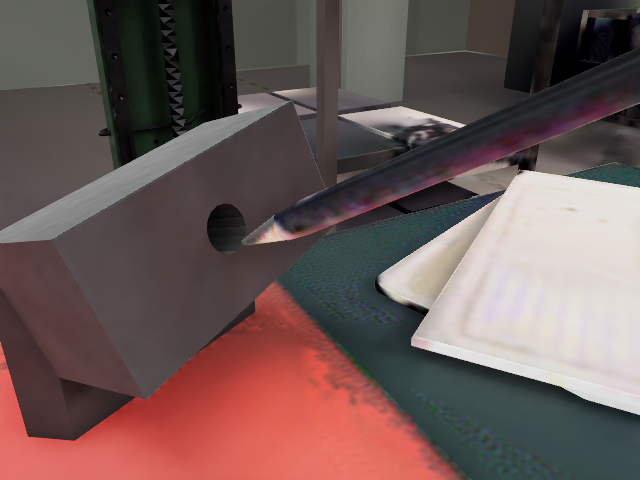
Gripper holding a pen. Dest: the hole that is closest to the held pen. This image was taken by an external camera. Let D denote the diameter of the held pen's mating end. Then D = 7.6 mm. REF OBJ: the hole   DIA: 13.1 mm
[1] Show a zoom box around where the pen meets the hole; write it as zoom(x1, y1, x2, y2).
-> zoom(170, 140, 340, 310)
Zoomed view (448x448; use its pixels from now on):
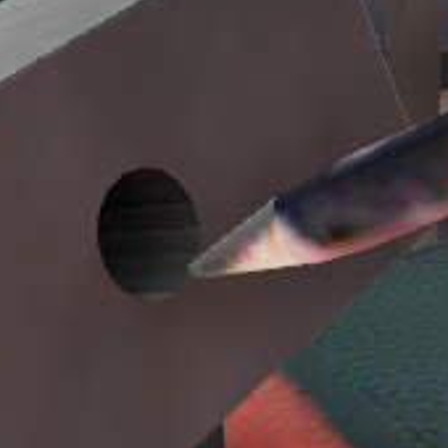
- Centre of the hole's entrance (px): [150, 234]
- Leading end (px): [194, 270]
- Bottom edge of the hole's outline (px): [154, 301]
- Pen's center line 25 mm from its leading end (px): [393, 186]
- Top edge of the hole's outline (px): [146, 166]
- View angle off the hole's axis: 41°
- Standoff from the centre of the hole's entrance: 4.8 mm
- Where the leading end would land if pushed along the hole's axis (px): [160, 272]
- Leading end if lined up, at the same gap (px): [184, 231]
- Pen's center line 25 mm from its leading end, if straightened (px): [397, 261]
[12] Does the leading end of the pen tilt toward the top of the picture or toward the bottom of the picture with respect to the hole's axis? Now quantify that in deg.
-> Down, 15°
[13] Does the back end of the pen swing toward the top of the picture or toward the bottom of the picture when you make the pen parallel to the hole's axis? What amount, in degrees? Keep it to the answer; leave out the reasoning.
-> Down, 15°
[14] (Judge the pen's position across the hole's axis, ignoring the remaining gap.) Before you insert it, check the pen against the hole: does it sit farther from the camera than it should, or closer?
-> Farther
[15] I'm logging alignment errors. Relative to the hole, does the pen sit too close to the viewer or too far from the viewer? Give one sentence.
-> It sits too far from the viewer.
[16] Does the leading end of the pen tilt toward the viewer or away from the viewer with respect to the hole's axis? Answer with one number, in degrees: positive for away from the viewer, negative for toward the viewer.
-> -3
